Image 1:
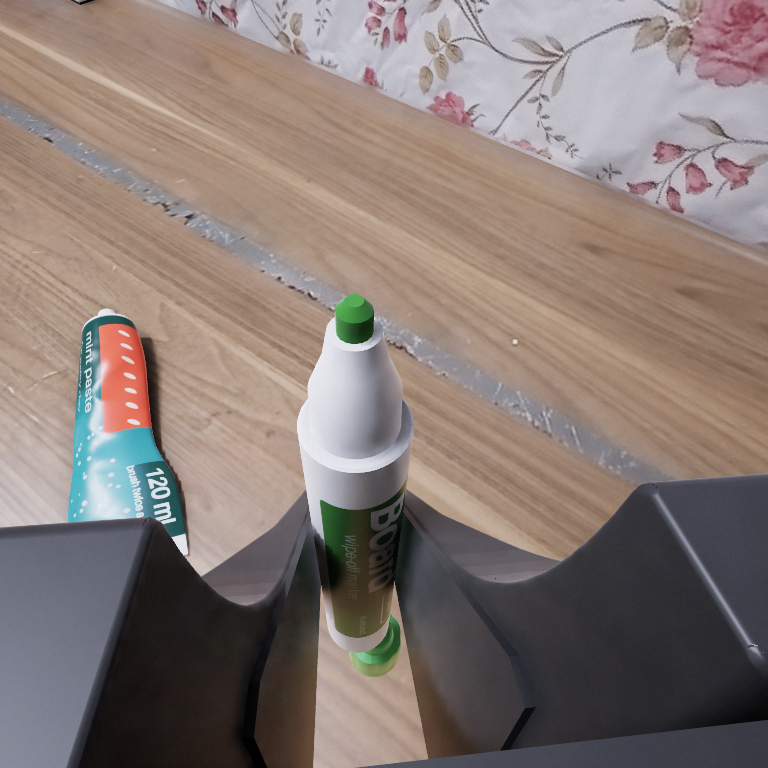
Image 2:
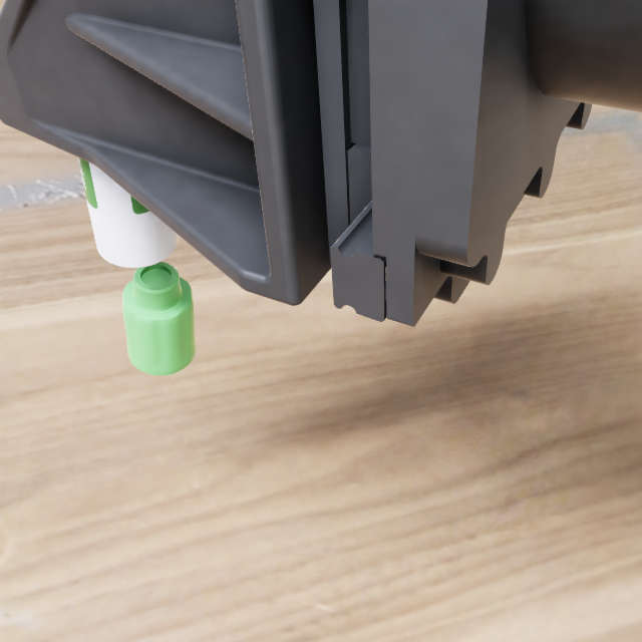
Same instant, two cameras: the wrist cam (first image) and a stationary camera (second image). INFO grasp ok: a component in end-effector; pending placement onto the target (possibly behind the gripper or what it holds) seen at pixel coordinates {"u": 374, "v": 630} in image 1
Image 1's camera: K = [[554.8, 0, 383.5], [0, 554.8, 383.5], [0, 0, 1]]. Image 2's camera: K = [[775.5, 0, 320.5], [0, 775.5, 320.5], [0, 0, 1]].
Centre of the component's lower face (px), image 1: (358, 620)
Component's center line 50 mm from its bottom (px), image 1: (357, 543)
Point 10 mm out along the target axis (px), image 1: (375, 622)
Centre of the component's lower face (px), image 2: (138, 243)
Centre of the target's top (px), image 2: (155, 275)
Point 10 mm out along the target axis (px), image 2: (153, 243)
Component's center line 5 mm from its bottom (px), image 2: (135, 224)
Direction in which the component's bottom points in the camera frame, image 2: [-0.04, 0.70, 0.71]
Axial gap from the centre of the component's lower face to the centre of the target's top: 13.7 mm
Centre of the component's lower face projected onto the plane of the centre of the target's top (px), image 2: (142, 287)
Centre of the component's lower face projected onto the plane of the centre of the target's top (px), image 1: (359, 631)
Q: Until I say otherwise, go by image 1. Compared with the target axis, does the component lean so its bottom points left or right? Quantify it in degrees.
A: Left, 1°
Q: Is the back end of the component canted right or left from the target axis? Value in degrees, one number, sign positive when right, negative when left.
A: 1
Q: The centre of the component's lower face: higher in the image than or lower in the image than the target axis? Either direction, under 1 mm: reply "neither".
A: neither
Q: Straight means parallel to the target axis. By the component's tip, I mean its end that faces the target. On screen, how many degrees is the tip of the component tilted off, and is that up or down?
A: 5°, down
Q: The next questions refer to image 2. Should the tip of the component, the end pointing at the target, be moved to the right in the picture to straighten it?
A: No
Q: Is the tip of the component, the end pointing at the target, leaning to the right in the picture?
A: Yes
